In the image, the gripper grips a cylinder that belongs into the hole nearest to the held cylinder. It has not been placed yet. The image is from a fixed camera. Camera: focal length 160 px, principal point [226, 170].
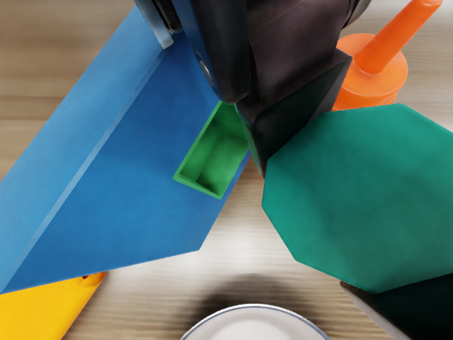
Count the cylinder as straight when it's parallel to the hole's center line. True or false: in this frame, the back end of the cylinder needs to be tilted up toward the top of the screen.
False

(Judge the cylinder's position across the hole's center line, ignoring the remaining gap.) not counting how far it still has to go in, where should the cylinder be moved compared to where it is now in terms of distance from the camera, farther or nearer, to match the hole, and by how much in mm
farther, 3 mm

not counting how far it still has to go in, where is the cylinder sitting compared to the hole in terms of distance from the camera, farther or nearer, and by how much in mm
nearer, 3 mm

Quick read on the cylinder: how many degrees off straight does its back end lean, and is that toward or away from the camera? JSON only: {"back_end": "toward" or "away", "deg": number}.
{"back_end": "toward", "deg": 11}

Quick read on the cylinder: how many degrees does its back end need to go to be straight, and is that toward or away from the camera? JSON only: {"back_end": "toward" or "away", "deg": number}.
{"back_end": "away", "deg": 11}

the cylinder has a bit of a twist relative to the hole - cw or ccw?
ccw

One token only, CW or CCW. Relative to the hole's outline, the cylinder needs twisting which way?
CW

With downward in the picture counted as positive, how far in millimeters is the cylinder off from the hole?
+1 mm

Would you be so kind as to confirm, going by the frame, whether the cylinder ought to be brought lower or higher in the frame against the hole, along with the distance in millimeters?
Higher, 1 mm

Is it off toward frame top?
No
